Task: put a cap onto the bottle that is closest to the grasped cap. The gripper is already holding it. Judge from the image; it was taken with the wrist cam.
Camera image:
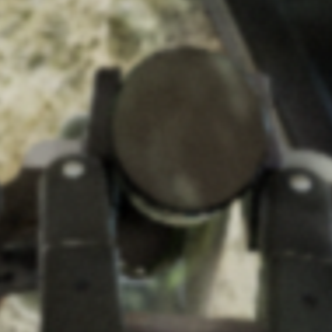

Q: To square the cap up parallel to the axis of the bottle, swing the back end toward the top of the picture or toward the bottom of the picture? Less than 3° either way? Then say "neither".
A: neither

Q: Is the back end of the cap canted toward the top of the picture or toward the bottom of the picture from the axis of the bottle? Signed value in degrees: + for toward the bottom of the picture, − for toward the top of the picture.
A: -1

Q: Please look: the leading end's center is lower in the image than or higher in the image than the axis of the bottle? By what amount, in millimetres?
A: 14.6 mm higher

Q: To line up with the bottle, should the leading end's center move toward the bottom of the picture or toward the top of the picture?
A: Down

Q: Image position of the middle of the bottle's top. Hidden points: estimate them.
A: (141, 223)

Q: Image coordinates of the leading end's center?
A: (179, 151)

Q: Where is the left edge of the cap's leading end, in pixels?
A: (113, 151)

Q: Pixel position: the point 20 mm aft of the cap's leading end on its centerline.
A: (184, 138)

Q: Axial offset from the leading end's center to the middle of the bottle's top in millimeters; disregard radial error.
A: Unclear from nearly end-on: about 20 to 41 mm. A look from the side would help.

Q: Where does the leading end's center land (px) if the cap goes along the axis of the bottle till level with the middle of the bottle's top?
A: (169, 163)

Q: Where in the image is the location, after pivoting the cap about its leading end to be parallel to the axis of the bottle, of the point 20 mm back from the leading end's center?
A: (189, 140)
